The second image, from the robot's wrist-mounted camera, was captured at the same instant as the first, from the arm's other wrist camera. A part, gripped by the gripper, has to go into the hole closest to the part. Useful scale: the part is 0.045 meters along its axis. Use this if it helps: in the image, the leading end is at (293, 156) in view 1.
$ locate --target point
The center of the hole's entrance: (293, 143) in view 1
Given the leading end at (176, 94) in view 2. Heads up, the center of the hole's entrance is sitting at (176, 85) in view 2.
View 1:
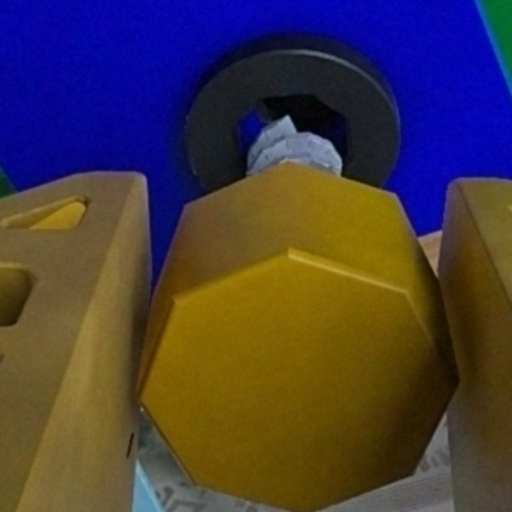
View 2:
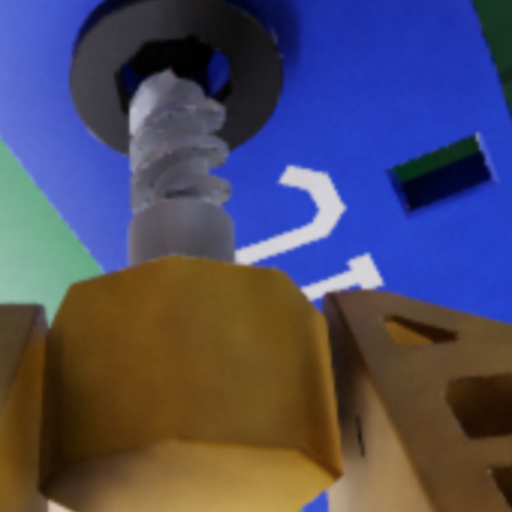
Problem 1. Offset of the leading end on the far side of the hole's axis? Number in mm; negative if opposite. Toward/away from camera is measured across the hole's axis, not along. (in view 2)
0
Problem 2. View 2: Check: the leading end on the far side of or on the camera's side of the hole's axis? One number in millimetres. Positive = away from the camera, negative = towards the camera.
0
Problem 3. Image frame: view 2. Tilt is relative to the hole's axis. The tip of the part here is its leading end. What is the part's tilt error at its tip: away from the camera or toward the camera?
The tip is off by 11° toward the camera.
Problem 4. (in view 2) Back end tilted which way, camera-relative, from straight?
Away from the camera.
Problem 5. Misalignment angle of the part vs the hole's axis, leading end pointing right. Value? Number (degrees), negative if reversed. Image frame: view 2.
1
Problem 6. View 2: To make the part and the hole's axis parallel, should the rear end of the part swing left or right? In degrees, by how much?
1° right
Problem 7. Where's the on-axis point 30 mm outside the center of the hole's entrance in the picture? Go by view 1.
(290, 331)
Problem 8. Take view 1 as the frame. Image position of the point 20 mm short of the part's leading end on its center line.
(294, 243)
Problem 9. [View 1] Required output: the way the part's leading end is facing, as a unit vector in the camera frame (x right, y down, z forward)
[0.00, -0.46, 0.89]
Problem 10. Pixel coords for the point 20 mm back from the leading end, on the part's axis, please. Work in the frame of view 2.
(181, 249)
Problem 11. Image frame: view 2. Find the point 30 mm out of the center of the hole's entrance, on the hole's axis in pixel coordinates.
(188, 289)
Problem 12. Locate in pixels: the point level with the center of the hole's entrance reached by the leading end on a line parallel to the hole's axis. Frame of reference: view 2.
(175, 83)
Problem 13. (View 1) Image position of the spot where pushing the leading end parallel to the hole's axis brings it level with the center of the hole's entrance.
(293, 145)
